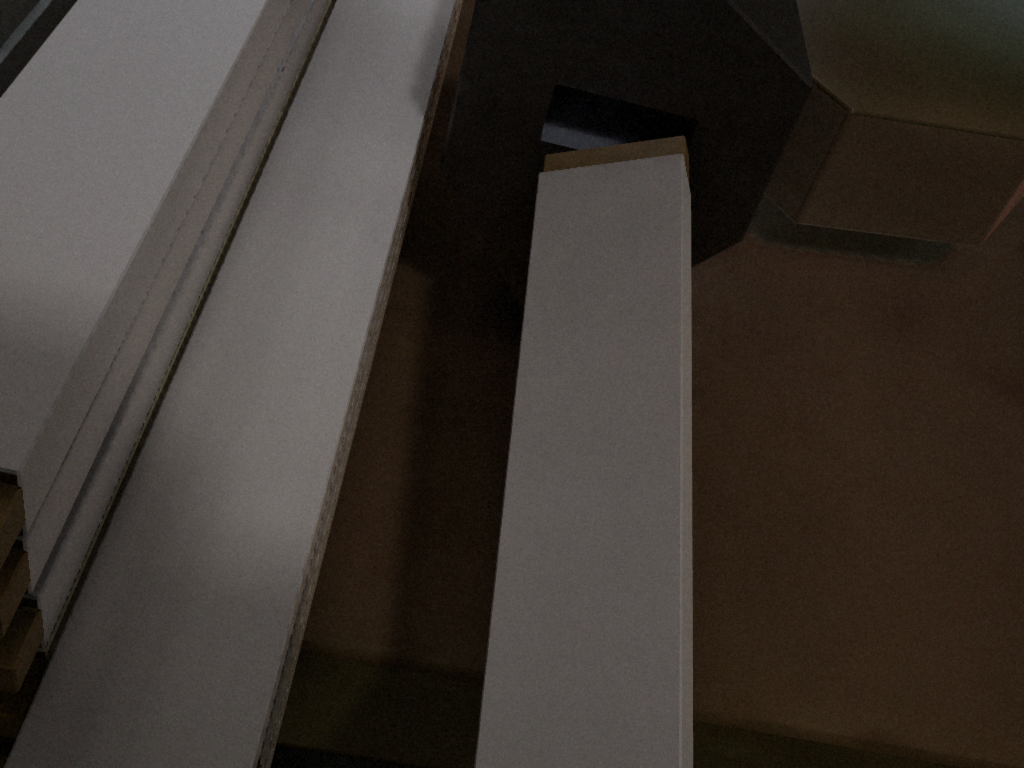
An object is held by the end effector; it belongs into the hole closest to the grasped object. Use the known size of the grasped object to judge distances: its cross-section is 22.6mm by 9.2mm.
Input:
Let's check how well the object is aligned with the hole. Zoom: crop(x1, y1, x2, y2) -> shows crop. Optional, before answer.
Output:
crop(350, 0, 980, 630)
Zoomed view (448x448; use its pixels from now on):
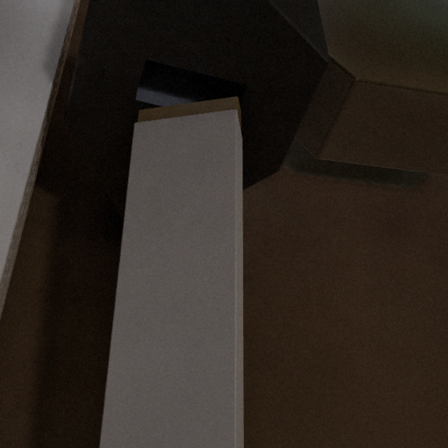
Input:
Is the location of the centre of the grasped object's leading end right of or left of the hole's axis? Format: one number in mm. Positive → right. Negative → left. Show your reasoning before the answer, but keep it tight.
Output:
Leading end at (189, 110), hole at (190, 92)
Gap along the axis ≈ 8.2 mm
Pushed straight in, it lands at (190, 91)
Its miss has a component of 0.7 px left
Scale that way ≈ 4.31 px/mm
Offset = 0.7 / 4.31 = 0.2 mm
Answer: -0.2
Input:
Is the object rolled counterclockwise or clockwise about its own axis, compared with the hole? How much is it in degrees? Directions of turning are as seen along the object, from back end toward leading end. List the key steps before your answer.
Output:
Across its leading end, its midline runs from (140, 117) to (239, 103)
Matched to the hole, that would run from (140, 99) to (237, 121)
So it's rolled about 27° counterclockwise
Answer: 27 degrees counterclockwise
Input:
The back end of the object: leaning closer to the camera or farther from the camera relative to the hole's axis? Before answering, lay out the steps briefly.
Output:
If it were straight, the object would be seen about 32° from end-on
It's seen about 42° from end-on
Its back end leans 42 - 32 = 10° farther from the camera, so its leading end points closer to the camera
Answer: Farther
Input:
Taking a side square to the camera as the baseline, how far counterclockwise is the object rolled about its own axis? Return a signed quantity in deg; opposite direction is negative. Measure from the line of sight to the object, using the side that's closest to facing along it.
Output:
13
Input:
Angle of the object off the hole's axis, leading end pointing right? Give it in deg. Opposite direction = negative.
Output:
1
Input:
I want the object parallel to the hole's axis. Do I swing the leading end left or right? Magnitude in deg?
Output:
1 degree left
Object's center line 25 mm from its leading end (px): (185, 192)
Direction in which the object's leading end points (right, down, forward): [0.09, -0.80, 0.59]
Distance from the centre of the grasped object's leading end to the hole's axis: 0.4 mm
